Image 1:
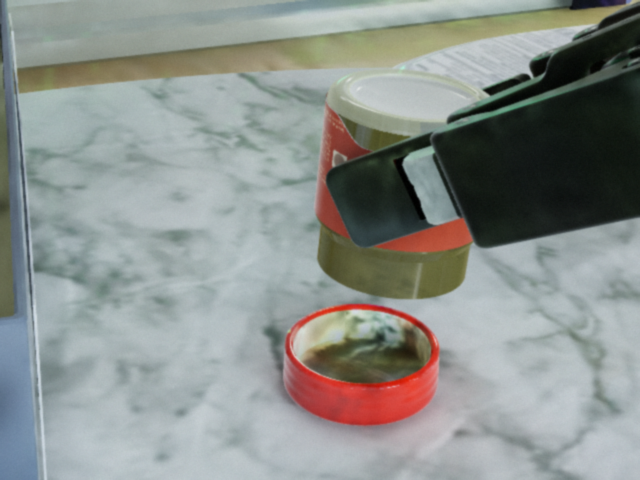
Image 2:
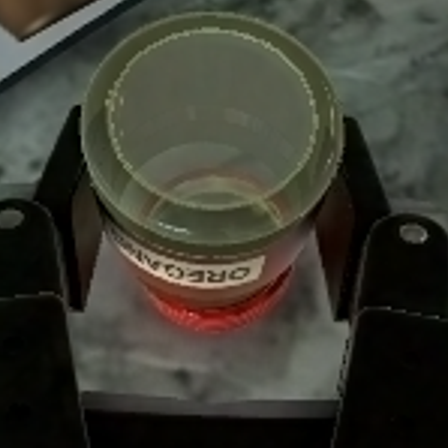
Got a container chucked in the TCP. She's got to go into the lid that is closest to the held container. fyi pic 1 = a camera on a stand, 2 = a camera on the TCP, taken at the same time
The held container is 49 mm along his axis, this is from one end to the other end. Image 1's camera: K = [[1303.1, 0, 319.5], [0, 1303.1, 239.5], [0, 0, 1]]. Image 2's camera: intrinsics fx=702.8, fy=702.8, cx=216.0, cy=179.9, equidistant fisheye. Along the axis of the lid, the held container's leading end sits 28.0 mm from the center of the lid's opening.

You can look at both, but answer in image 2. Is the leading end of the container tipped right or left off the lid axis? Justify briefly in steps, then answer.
Leading end at (205, 221)
30 mm back along its center line: (209, 161)
If it were straight, that would be at (197, 154)
The difference has a component of 11.0 px right
At about 5.37 px/mm, that's 11.0 / 5.37 = 2.0 mm
Its upper end leans asin(2.0 / 30) = 4° that way, so its leading end points left
=> Left

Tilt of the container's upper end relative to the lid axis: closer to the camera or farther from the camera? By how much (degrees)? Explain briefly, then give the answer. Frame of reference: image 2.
If it were straight, the container would be seen about 25° from end-on
It's seen about 22° from end-on
Its upper end leans 25 - 22 = 3° closer to the camera, so its leading end points farther from the camera
=> Closer, 3°

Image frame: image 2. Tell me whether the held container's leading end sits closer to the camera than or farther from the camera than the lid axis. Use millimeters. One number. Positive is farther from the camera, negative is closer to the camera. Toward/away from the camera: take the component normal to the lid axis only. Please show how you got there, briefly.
Image 2: leading end at (205, 221), lid at (213, 238)
Image 1: leading end at (391, 264), lid at (362, 342)
Let g be the gap along the axis, d the offset away from image 2's camera, and s the offset to the right in image 2
s ≈ -1.5 mm
In image 2 it looks 4.0 mm out along the axis: 0.4 g + 0.92 d + 0.01 s = 4.0
In image 1 it looks 21.5 mm out along the axis: 0.84 g + 0.16 d + 0.52 s = 21.5
Solving: g = 28.0 mm, d = -7.8 mm
=> -7.8
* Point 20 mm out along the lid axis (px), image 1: (365, 281)
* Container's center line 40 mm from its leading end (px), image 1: (410, 125)
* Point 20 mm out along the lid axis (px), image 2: (210, 205)
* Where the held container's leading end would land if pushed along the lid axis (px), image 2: (210, 265)
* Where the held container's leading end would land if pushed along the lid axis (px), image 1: (386, 351)

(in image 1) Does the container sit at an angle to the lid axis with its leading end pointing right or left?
Left

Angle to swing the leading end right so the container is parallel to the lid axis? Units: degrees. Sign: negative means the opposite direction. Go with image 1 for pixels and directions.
4
